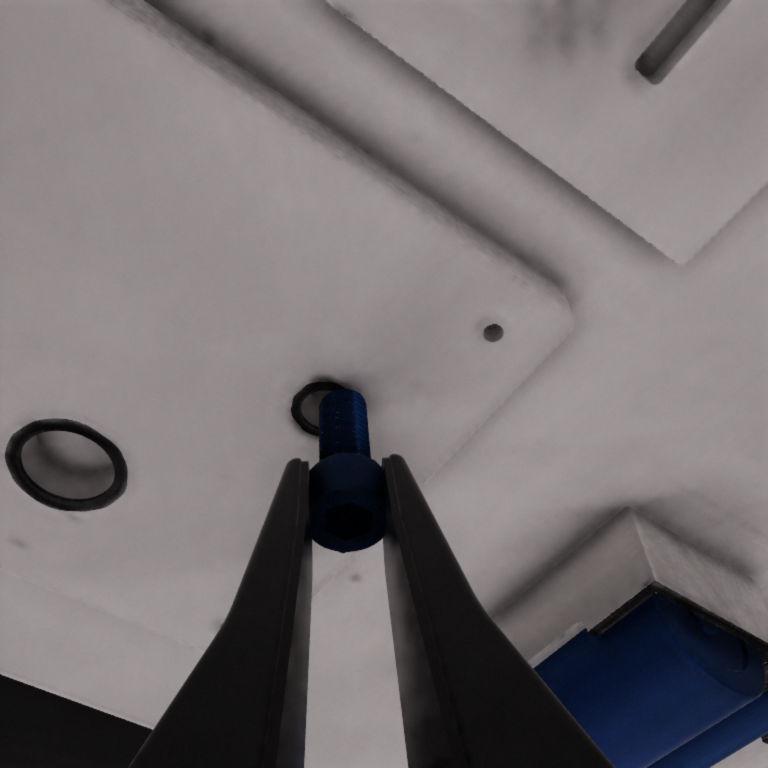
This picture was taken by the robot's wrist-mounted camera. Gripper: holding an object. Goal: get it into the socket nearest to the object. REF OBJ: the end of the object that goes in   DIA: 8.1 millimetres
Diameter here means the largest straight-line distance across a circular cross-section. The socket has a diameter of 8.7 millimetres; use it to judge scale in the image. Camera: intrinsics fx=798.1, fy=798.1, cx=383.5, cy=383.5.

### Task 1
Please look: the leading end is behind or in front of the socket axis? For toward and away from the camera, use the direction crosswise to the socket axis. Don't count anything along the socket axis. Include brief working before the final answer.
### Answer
Leading end at (342, 406), socket at (325, 410)
Gap along the axis ≈ 1.8 mm
Pushed straight in, it lands at (343, 400)
Its miss has a component of 12.0 px toward the viewer
Scale that way ≈ 4.64 px/mm
Offset = 12.0 / 4.64 = 2.6 mm
=> in front
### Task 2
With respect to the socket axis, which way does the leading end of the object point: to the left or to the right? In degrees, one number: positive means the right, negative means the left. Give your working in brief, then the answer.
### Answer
Leading end at (342, 406)
20 mm back along its center line: (346, 483)
If it were straight, that would be at (337, 483)
The difference has a component of 8.8 px to the right
At about 6.63 px/mm, that's 8.8 / 6.63 = 1.3 mm
Its rear end leans asin(1.3 / 20) = 4° that way, so its leading end points to the left
=> -4
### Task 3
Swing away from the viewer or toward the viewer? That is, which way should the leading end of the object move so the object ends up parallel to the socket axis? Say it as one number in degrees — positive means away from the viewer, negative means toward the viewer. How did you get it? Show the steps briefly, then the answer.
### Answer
If it were straight, the object would be seen about 36° from end-on
It's seen about 36° from end-on
Its rear end leans 36 - 36 = 0°
=> 0
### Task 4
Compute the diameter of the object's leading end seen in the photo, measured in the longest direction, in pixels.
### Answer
48 px
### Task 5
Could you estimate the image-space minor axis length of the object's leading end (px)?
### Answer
38 px
